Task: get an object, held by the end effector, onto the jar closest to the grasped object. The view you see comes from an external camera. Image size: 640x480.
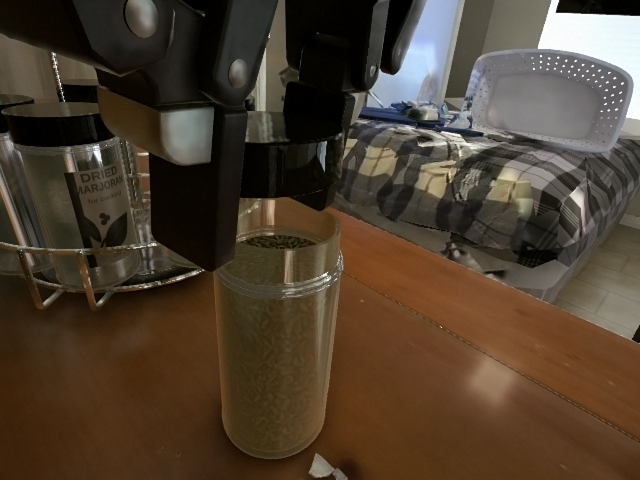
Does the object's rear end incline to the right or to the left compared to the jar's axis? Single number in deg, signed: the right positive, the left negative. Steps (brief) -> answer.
Leading end at (261,169)
10 mm back along its center line: (260,133)
If it were straight, that would be at (261,133)
The difference has a component of 0.9 px to the left
At about 3.79 px/mm, that's 0.9 / 3.79 = 0.2 mm
Its rear end leans asin(0.2 / 10) = 1° that way, so its leading end points to the right
Answer: -1
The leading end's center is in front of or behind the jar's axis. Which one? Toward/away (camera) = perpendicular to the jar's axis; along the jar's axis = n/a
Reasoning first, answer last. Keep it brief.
Leading end at (261,169), jar at (279,221)
Gap along the axis ≈ 18.2 mm
Pushed straight on, it lands at (261,228)
Its miss has a component of 7.9 px toward the viewer
Scale that way ≈ 1.35 px/mm
Offset = 7.9 / 1.35 = 5.9 mm
Answer: in front
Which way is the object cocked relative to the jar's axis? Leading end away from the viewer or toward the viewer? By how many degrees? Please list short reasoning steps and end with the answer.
Leading end at (261,169)
10 mm back along its center line: (260,133)
If it were straight, that would be at (261,133)
The difference has a component of 0.1 px toward the viewer
At about 0.76 px/mm, that's 0.1 / 0.76 = 0.1 mm
Its rear end leans asin(0.1 / 10) = 1° that way, so its leading end points away from the viewer
Answer: away, 1°
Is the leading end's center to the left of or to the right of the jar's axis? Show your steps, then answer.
Leading end at (261,169), jar at (279,221)
Gap along the axis ≈ 18.2 mm
Pushed straight on, it lands at (261,228)
Its miss has a component of 18.0 px to the left
Scale that way ≈ 3.26 px/mm
Offset = 18.0 / 3.26 = 5.5 mm
Answer: left
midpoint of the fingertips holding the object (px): (256,224)
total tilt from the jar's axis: 1°
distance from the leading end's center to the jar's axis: 8.1 mm
